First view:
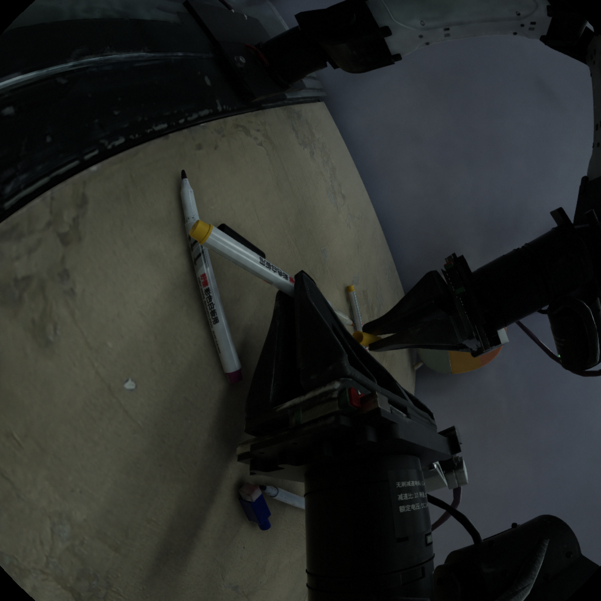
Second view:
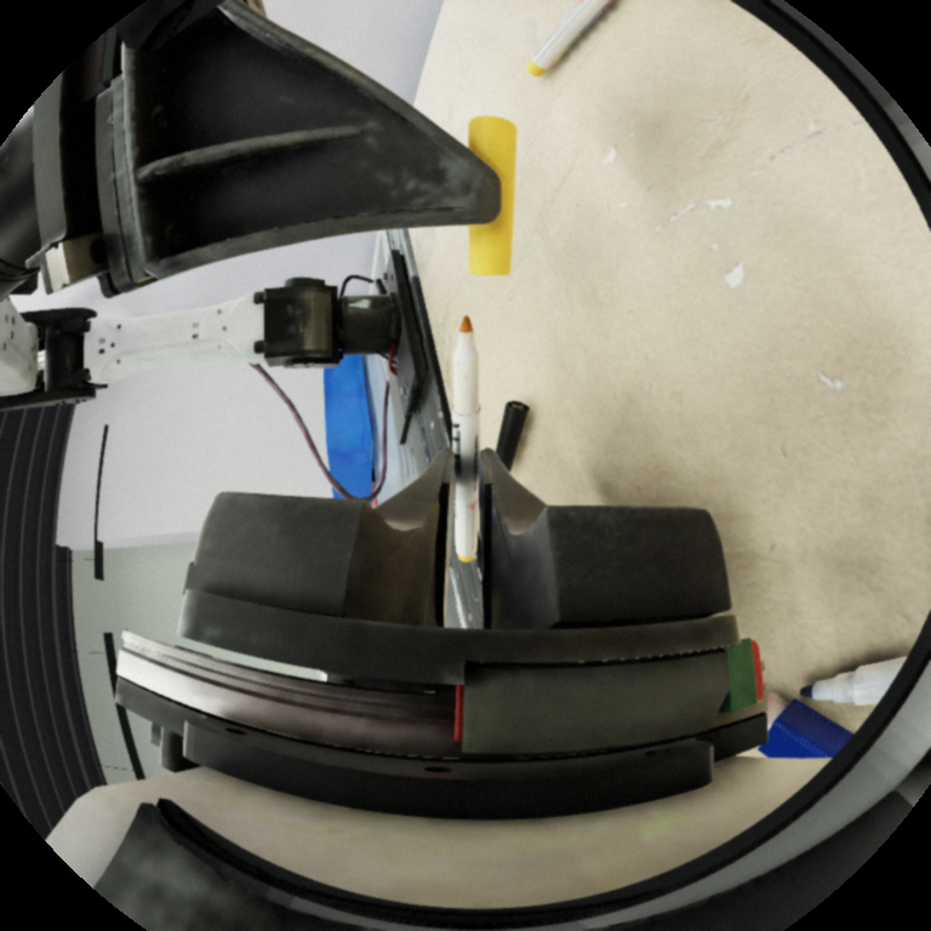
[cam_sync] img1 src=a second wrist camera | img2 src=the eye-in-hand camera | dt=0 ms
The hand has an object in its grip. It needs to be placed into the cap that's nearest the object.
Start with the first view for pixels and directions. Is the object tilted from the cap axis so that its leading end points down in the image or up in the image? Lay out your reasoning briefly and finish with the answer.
Leading end at x=353, y=325
50 mm back along its center line: x=310, y=298
If it were straight, that would be at x=313, y=312
The difference has a component of 12.4 px up in the image
At about 1.62 px/mm, that's 12.4 / 1.62 = 7.7 mm
Its back end leans asin(7.7 / 50) = 9° that way, so its leading end points down in the image
Final answer: down
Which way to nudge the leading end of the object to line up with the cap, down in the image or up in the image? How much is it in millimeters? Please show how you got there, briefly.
Leading end at x=353, y=325, cap at x=357, y=337
Gap along the axis ≈ 13.3 mm
Pushed straight in, it lands at x=361, y=327
Its miss has a component of 10.4 px up in the image
Scale that way ≈ 1.27 px/mm
Offset = 10.4 / 1.27 = 8.2 mm
Final answer: 8.2 mm down
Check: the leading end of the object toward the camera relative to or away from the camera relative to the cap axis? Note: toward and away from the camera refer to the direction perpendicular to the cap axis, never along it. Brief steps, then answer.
The first view: leading end at x=353, y=325, cap at x=357, y=337
The second view: leading end at x=466, y=315, cap at x=490, y=272
Let g be the gap along the axis, d the offset away from the first view's camera, and s the offset downward in the first view
s ≈ -8.2 mm
In the first view it looks 5.3 mm out along the axis: 0.48 g + 0.88 d + 0.03 s = 5.3
In the second view it looks 12.6 mm out along the axis: 0.99 g - 0.09 d + 0.09 s = 12.6
Solving: g = 13.4 mm, d = -1.0 mm
Final answer: toward
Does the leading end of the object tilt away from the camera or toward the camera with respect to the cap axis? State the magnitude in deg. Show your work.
If it were straight, the object would be seen about 30° from end-on
It's seen about 39° from end-on
Its back end leans 39 - 30 = 9° away from the camera, so its leading end points toward the camera
Final answer: 9° toward
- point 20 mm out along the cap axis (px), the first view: x=344, y=334
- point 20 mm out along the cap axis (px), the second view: x=488, y=343
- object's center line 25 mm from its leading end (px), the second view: x=466, y=385
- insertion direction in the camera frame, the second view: [0.00, -0.81, -0.58]
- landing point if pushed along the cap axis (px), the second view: x=466, y=270
